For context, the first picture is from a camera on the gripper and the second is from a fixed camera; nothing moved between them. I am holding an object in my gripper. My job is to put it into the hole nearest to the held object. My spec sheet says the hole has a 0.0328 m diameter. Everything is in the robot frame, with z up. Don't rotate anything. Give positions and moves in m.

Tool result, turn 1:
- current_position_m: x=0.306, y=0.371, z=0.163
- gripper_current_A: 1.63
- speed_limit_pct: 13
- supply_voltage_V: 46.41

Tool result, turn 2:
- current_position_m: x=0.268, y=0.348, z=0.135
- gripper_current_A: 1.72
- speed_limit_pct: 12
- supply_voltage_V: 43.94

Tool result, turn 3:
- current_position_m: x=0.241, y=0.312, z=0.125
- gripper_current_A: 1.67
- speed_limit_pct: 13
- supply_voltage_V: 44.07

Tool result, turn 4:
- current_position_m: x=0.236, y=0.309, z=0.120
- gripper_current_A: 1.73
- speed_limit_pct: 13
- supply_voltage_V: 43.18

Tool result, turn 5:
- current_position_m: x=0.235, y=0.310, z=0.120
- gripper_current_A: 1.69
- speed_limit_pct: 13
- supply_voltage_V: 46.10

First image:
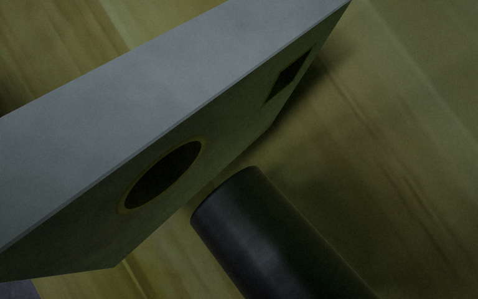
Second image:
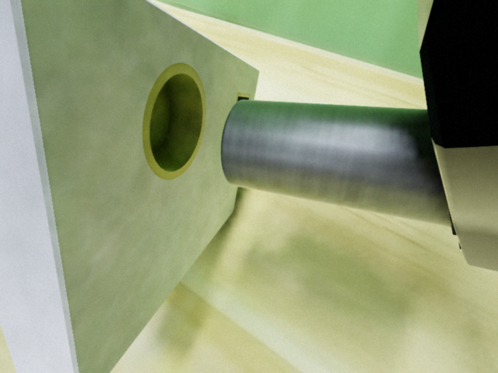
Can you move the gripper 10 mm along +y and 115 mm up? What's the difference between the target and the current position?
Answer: x=0.000, y=0.010, z=0.115
